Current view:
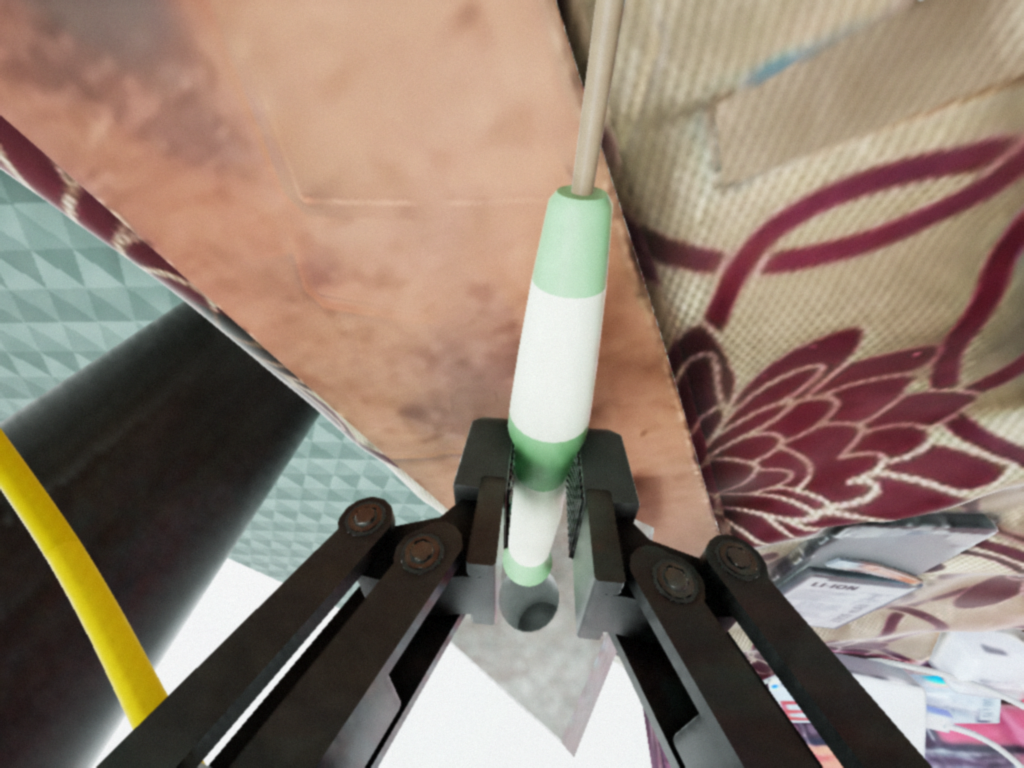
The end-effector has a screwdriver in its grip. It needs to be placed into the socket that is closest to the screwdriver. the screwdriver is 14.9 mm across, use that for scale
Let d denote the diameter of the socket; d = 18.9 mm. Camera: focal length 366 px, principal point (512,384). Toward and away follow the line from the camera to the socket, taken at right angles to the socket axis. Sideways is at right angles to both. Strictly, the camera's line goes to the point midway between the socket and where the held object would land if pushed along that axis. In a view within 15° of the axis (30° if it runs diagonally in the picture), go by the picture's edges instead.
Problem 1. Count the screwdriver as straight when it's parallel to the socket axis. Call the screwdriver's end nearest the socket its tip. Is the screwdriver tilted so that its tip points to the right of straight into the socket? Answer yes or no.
no

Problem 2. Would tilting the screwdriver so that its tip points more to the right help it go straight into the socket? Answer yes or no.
yes

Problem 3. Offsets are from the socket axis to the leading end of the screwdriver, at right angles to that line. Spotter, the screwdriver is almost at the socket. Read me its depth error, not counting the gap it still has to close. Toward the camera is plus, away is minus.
-5 mm

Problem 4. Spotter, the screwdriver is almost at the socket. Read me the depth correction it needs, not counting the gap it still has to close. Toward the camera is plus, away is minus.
+5 mm

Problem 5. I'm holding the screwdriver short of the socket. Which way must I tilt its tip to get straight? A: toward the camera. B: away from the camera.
A

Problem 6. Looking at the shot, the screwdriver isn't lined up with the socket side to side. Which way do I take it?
Left

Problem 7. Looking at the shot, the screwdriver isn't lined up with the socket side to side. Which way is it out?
Right

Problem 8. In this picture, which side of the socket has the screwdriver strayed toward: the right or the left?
It has strayed toward the right.
